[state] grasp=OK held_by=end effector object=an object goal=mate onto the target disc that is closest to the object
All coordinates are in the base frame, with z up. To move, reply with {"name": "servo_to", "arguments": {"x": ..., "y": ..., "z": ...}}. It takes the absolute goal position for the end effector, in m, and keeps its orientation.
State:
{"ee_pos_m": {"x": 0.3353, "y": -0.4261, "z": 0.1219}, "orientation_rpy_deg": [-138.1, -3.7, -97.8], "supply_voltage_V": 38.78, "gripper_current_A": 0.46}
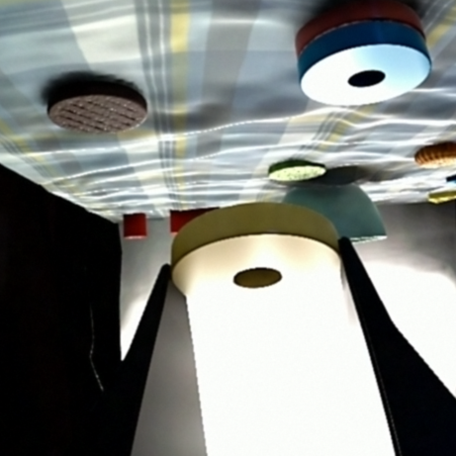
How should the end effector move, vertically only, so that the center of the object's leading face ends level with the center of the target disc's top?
{"name": "servo_to", "arguments": {"x": 0.3353, "y": -0.4261, "z": 0.0699}}

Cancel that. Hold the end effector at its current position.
{"name": "servo_to", "arguments": {"x": 0.3353, "y": -0.4261, "z": 0.1219}}
